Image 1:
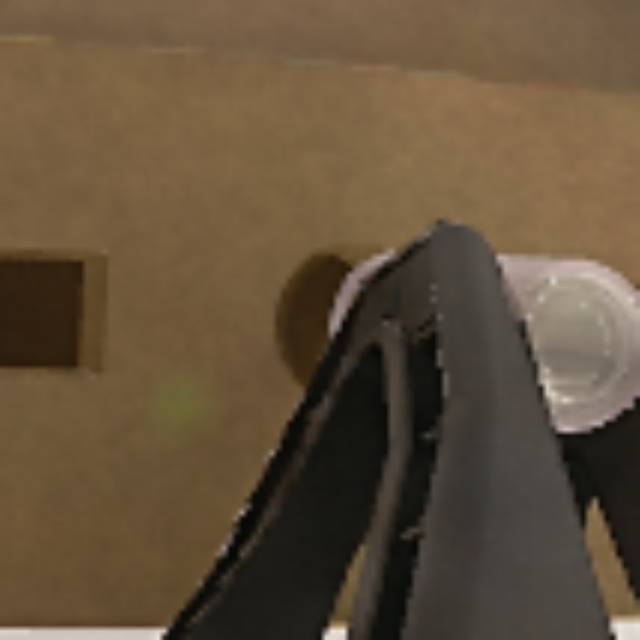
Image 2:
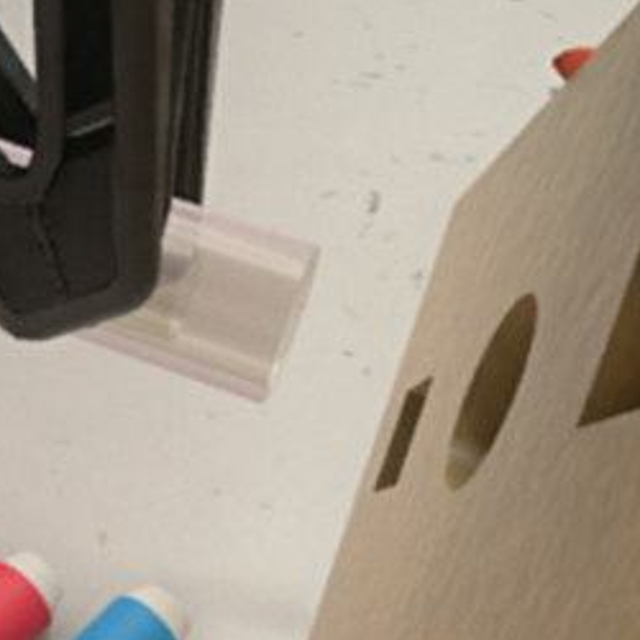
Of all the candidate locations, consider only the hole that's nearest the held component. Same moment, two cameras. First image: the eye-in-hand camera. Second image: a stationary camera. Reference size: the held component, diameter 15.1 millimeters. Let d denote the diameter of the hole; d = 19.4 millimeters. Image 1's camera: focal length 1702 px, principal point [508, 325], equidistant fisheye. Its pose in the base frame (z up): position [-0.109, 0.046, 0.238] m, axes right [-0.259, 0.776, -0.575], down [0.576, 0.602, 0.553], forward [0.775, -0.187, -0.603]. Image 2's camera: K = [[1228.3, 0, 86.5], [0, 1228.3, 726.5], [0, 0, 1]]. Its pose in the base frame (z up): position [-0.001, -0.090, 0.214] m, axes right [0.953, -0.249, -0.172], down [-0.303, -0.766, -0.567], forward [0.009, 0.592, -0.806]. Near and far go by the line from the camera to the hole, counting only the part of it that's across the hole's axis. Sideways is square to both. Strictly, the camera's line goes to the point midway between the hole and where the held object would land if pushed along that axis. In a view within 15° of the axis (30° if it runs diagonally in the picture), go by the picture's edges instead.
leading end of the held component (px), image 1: [397, 324]
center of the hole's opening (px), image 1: [356, 325]
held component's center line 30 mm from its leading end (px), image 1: [546, 341]
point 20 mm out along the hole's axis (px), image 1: [411, 324]
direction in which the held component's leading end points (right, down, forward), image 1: [-0.50, -0.05, 0.87]
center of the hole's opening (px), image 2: [488, 394]
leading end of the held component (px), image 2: [291, 327]
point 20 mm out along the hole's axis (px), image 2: [291, 331]
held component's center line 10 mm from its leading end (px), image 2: [192, 293]
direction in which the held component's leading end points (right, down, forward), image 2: [0.92, 0.36, -0.12]
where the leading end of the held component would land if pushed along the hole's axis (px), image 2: [493, 392]
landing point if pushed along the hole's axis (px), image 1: [343, 324]
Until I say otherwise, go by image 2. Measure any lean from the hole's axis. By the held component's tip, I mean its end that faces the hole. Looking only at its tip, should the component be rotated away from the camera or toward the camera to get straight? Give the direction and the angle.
Away from the camera, 8.7°
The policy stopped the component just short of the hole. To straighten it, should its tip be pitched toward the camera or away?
Its tip should be pitched away from the camera.
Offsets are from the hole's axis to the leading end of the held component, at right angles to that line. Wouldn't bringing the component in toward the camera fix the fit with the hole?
No
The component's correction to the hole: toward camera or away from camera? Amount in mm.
Away from camera, 1.6 mm.
